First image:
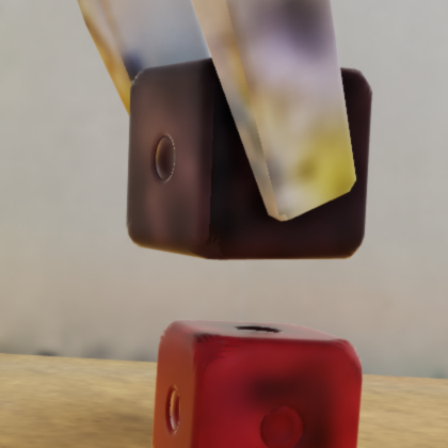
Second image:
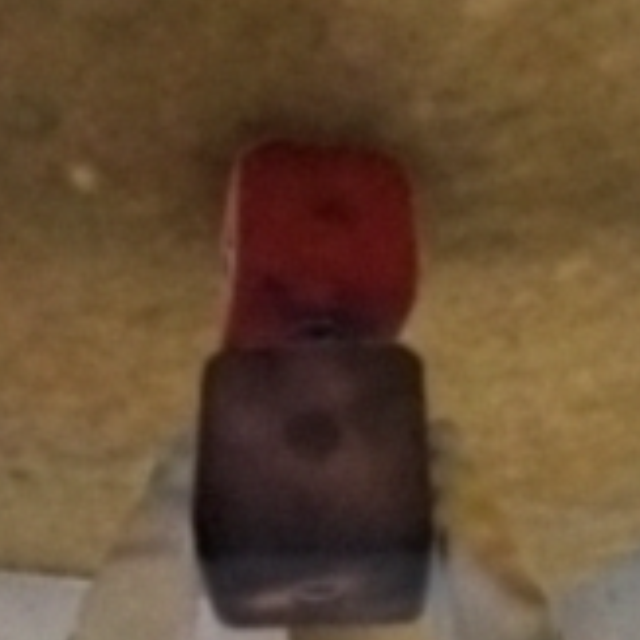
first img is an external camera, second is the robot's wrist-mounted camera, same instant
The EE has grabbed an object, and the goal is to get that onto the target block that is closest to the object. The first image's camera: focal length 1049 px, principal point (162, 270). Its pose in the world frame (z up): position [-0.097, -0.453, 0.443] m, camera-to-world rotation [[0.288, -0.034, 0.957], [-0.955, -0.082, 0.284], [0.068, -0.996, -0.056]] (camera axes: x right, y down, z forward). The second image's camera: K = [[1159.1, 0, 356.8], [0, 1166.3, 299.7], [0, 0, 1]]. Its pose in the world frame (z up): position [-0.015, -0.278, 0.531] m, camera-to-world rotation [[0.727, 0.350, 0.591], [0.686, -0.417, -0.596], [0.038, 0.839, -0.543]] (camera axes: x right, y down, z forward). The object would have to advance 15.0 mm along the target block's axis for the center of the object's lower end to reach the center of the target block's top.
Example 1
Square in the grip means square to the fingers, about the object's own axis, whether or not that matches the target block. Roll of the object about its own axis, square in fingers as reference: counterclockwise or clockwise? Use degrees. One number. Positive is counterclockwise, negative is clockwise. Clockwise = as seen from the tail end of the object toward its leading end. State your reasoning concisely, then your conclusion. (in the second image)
Across its leading end, its midline runs from (216, 395) to (416, 391)
Square in the fingers, that would run from (215, 393) to (416, 393)
So it's rolled about 3° counterclockwise
Final answer: 3
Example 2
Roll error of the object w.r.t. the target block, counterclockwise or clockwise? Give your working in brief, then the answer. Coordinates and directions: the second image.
Across its leading end, its midline runs from (216, 395) to (416, 391)
Matched to the target block, that would run from (216, 384) to (413, 402)
So it's rolled about 12° counterclockwise
Final answer: counterclockwise
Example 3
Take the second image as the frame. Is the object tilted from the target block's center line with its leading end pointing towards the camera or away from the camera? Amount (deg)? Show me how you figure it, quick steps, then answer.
If it were straight, the object would be seen about 62° from end-on
It's seen about 59° from end-on
Its tail end leans 62 - 59 = 3° towards the camera, so its leading end points away from the camera
Final answer: 3 degrees away
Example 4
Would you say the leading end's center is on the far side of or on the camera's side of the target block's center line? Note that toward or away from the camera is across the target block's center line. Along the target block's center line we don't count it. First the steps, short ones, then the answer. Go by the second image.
The second image: leading end at (316, 393), target block at (316, 334)
The first image: leading end at (240, 253), target block at (258, 329)
Let g be the gap along the axis, d the offset away from the second image's camera, and s the offset to the right in the second image
s ≈ -0.1 mm
In the second image it looks 10.0 mm out along the axis: 0.85 g + 0.52 d = 10.0
In the first image it looks -4.5 mm across the axis (right is positive): 0.86 d - 0.52 s = -4.5
Solving: g = 15.0 mm, d = -5.3 mm
Final answer: camera's side
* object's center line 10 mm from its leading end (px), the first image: (242, 201)
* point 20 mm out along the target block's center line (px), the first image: (265, 229)
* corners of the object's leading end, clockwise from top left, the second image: (204, 339), (420, 334), (414, 440), (226, 444)
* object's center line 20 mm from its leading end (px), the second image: (316, 500)
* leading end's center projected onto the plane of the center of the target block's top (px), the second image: (314, 319)
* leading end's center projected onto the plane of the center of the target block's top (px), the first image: (235, 329)
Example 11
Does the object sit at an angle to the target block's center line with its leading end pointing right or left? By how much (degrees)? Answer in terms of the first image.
2 degrees right
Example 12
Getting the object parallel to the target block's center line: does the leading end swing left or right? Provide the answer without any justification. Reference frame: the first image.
left
